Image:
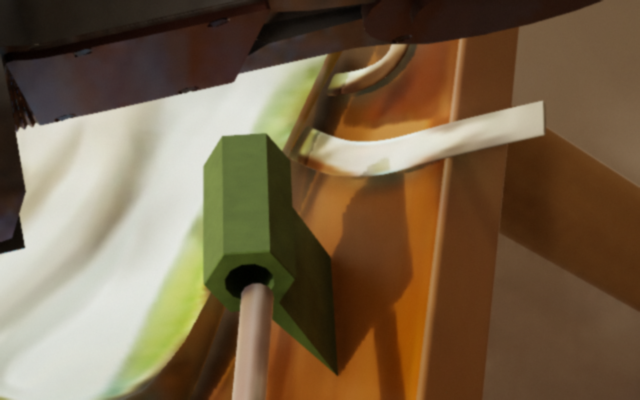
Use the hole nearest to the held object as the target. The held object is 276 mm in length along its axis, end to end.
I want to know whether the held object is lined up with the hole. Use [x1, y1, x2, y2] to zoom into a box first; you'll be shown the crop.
[180, 200, 330, 350]
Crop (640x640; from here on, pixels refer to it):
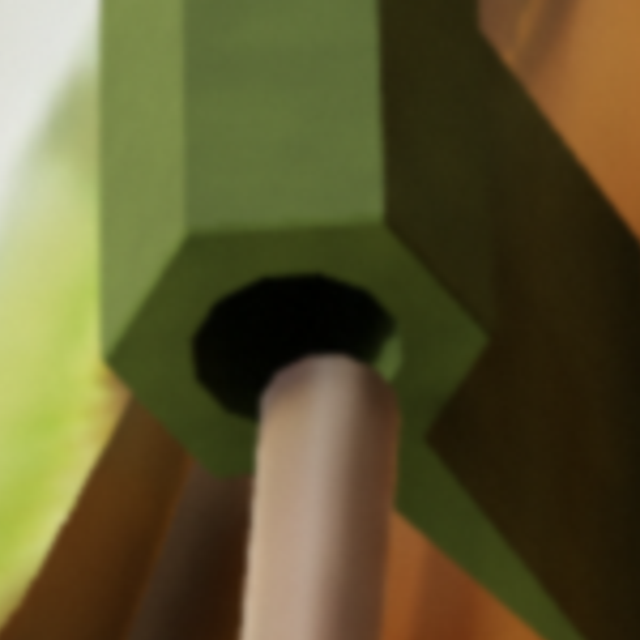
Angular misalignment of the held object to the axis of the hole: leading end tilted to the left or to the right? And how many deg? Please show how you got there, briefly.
Leading end at (331, 403)
20 mm back along its center line: (313, 604)
If it were straight, that would be at (337, 618)
The difference has a component of 23.8 px to the left
At about 15.54 px/mm, that's 23.8 / 15.54 = 1.5 mm
Its rear end leans asin(1.5 / 20) = 4° that way, so its leading end points to the right
So: Right, 4 degrees
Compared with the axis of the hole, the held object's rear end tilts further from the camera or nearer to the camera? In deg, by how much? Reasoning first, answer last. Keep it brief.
If it were straight, the held object would be seen about 44° from end-on
It's seen about 40° from end-on
Its rear end leans 44 - 40 = 4° nearer to the camera, so its leading end points further from the camera
So: Nearer, 4 degrees
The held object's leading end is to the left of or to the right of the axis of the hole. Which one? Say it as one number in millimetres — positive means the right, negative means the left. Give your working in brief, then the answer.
Leading end at (331, 403), hole at (296, 351)
Gap along the axis ≈ 4.3 mm
Pushed straight in, it lands at (330, 358)
Its miss has a component of 33.2 px to the right
Scale that way ≈ 15.1 px/mm
Offset = 33.2 / 15.1 = 2.2 mm
So: 2.2
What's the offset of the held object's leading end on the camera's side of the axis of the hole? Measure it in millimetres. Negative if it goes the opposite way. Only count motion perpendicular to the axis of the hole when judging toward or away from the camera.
-0.7
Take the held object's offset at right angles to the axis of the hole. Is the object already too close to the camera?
No
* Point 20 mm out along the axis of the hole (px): (301, 563)
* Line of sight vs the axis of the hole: 43 degrees
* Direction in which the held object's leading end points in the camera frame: [0.04, -0.61, 0.79]
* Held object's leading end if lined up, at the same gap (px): (297, 396)
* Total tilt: 6 degrees
